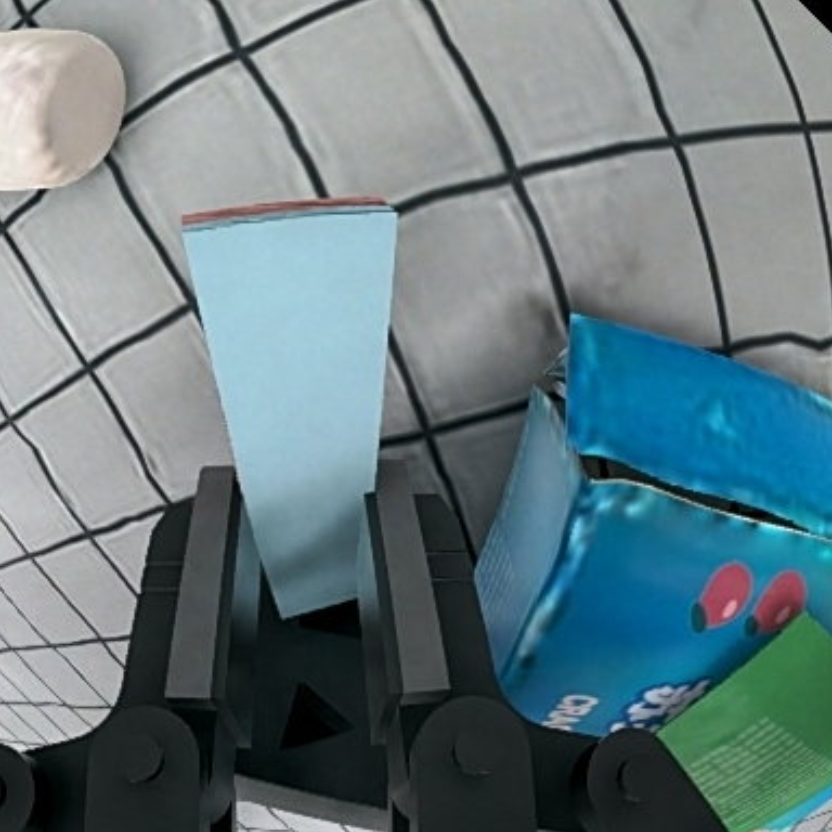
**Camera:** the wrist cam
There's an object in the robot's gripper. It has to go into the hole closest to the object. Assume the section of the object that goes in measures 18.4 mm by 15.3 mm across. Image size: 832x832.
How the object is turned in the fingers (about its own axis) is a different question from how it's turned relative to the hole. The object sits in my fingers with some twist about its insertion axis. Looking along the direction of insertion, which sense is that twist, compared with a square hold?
Counterclockwise
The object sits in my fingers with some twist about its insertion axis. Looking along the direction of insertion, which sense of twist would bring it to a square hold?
Clockwise
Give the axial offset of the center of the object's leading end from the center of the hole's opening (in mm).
4 mm
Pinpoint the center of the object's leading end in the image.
[311, 573]
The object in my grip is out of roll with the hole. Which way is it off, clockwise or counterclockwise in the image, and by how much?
Counterclockwise, by 29.9°.
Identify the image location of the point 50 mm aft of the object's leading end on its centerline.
[303, 408]
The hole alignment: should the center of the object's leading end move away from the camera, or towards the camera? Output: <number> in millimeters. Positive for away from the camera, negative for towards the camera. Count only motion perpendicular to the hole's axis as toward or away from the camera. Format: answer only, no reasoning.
-3
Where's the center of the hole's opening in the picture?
[343, 598]
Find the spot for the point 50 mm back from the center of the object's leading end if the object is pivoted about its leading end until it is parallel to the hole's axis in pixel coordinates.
[306, 354]
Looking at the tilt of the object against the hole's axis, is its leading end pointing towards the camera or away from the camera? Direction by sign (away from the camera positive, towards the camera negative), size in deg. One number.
11.9
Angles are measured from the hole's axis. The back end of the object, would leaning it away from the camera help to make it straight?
Yes
